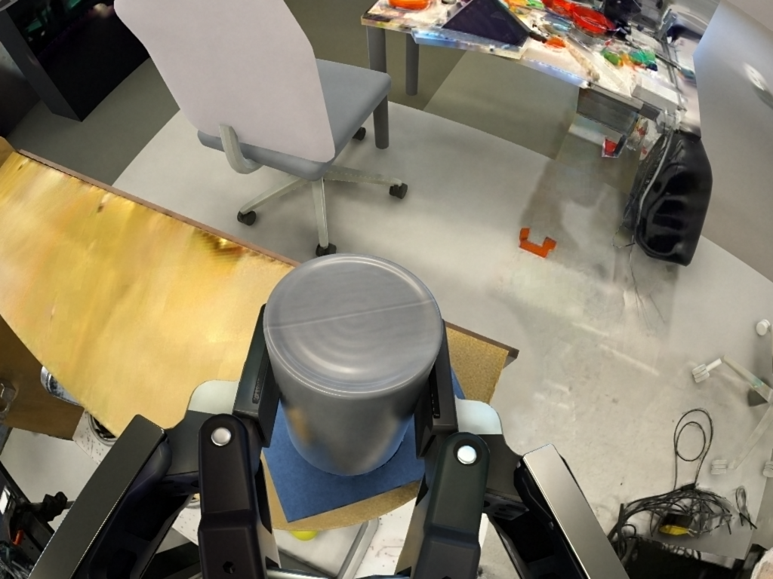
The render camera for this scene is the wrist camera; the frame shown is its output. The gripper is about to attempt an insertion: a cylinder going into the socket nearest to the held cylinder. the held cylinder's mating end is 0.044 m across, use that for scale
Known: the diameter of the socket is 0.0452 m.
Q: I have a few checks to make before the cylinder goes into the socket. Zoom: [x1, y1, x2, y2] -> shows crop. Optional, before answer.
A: [230, 250, 490, 510]
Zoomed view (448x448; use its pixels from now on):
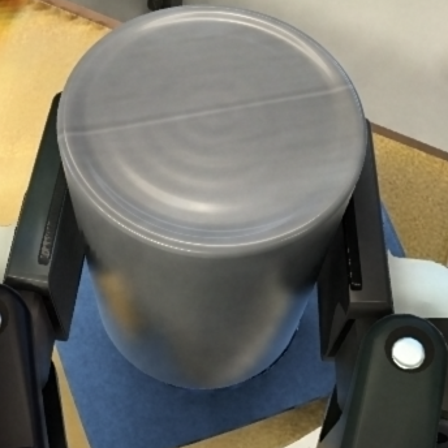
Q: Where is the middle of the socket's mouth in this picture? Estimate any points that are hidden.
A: (203, 294)
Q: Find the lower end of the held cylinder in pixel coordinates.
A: (199, 292)
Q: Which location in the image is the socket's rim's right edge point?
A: (304, 295)
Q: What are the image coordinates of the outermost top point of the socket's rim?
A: (205, 198)
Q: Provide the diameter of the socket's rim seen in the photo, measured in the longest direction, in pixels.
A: 196
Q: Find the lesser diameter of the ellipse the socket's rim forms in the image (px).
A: 191
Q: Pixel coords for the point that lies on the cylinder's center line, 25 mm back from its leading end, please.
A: (204, 238)
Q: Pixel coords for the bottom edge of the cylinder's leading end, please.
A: (198, 390)
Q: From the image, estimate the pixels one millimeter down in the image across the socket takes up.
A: 4.3
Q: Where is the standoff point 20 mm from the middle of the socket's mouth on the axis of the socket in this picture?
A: (191, 287)
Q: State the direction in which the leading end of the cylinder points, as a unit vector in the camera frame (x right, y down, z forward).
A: [-0.13, 0.67, 0.73]
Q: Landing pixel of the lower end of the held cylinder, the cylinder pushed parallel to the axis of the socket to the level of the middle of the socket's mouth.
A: (204, 295)
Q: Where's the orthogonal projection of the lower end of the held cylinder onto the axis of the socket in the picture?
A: (198, 291)
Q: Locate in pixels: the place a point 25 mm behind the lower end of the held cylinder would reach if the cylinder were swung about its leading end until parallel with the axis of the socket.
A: (180, 281)
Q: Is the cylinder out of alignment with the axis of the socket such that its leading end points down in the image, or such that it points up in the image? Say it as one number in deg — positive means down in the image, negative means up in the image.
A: +19
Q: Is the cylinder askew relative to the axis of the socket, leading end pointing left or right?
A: left
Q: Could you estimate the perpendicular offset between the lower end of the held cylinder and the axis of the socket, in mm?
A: 0.2
